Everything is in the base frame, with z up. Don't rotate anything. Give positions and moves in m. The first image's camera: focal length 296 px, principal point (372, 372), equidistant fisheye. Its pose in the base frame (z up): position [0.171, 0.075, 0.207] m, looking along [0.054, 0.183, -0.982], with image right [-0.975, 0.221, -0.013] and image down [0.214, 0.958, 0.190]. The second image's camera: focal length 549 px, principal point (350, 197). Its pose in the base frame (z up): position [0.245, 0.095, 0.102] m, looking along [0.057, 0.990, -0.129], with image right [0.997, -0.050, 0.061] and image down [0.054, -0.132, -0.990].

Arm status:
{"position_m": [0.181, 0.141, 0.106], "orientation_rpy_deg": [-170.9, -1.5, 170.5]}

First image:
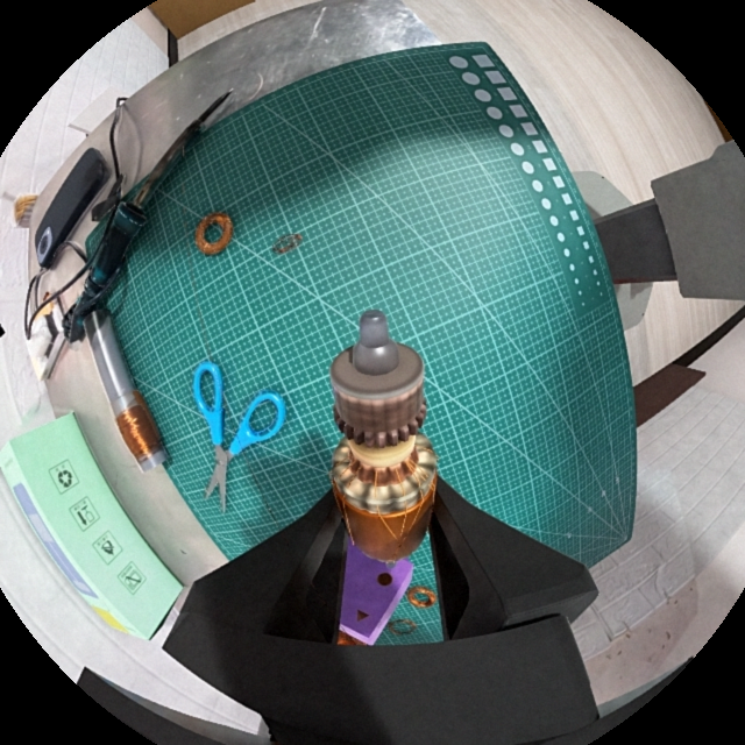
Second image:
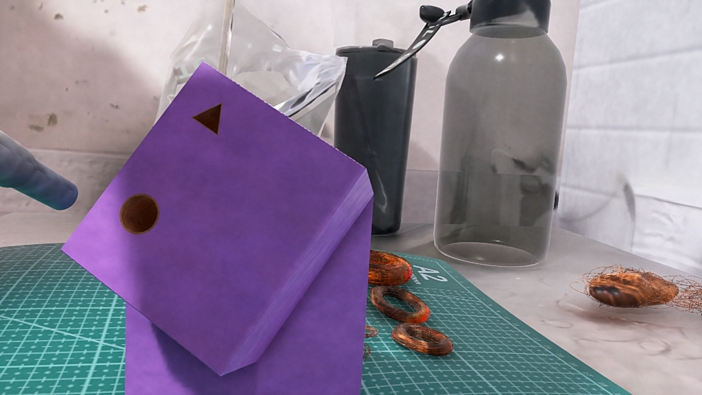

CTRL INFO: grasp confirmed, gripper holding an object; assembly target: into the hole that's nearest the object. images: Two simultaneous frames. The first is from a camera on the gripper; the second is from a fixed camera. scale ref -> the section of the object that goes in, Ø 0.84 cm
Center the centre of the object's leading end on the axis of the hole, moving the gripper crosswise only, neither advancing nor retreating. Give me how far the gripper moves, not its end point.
[0.004, -0.001, 0.001]
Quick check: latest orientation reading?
[-170.9, -1.5, 170.5]
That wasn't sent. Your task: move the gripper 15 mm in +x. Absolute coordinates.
[0.196, 0.141, 0.106]
